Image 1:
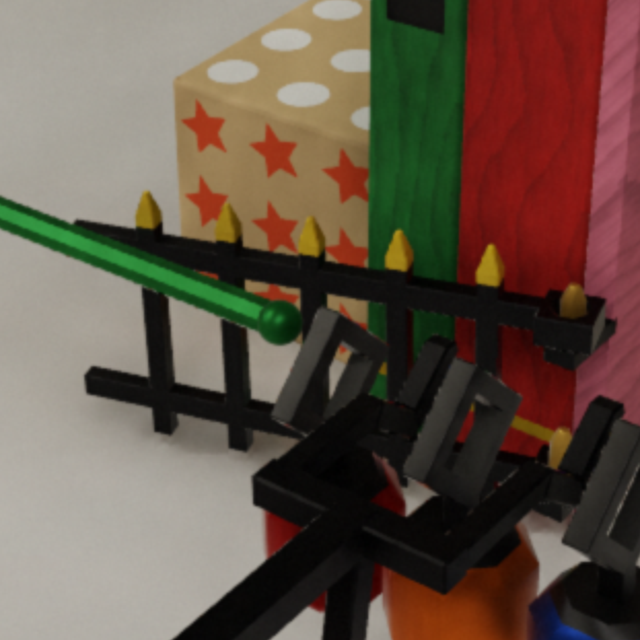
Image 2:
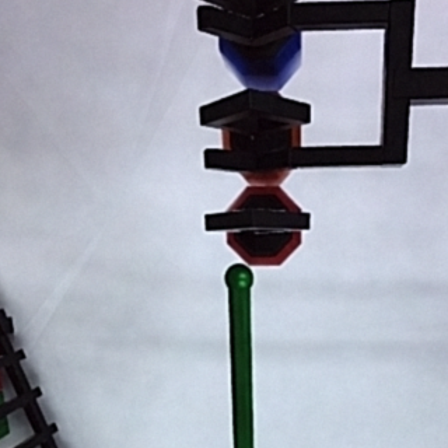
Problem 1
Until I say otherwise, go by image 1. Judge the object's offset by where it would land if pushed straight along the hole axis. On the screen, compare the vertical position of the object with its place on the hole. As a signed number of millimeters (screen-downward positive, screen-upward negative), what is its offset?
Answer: -4 mm
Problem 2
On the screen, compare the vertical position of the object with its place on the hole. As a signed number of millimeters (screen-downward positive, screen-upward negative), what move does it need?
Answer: +4 mm
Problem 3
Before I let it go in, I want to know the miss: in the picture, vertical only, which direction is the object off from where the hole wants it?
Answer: Up
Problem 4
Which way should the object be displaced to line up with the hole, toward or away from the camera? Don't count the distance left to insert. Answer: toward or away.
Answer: toward
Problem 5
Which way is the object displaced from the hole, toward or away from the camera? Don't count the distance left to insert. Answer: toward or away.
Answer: away
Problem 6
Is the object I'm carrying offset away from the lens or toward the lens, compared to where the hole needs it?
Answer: It's offset away from the lens.
